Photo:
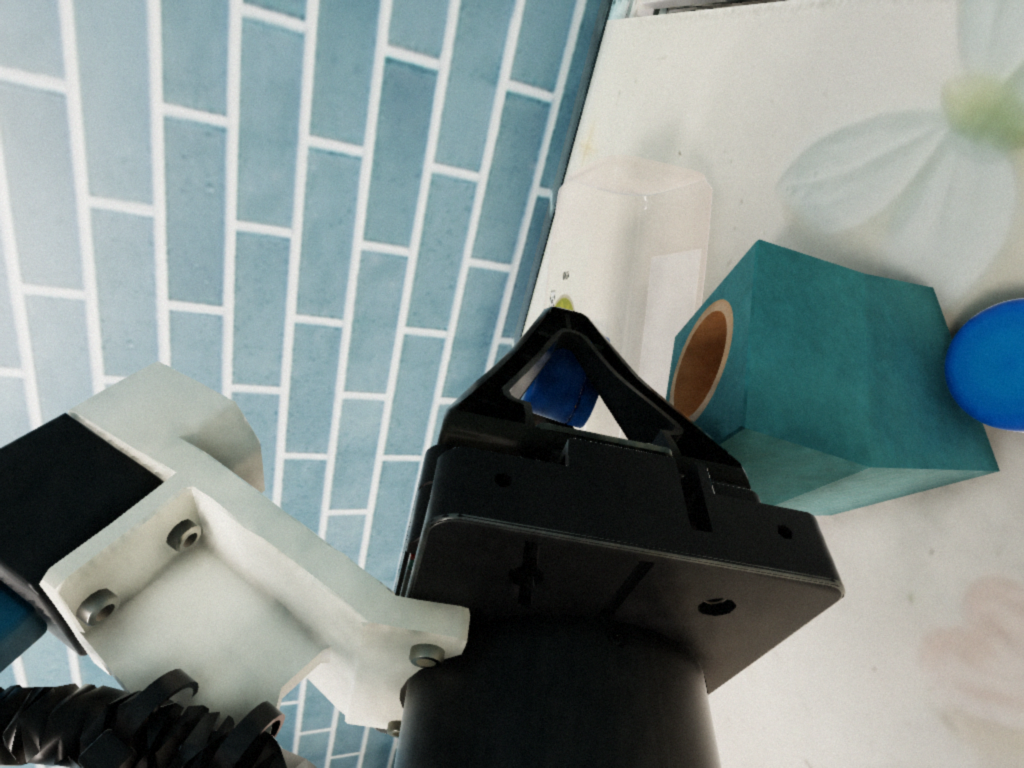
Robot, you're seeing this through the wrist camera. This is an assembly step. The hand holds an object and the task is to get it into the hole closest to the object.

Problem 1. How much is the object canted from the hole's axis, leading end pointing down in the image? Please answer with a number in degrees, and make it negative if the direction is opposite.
0
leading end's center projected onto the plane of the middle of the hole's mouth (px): (661, 404)
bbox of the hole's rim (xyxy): [673, 310, 726, 418]
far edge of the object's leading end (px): (587, 378)
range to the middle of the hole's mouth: 16.8 cm
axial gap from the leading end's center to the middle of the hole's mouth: 23.0 mm
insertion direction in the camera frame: [0.95, 0.30, 0.03]
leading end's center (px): (593, 382)
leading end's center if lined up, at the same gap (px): (621, 340)
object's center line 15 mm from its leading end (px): (549, 369)
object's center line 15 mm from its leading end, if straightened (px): (549, 368)
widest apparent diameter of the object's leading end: 95 px
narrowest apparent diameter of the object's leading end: 16 px
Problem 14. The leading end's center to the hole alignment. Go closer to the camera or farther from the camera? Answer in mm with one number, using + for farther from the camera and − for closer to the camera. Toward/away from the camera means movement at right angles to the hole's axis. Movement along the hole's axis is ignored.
-20.6
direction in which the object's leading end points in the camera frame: [0.96, 0.29, 0.03]
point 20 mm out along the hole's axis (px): (631, 343)
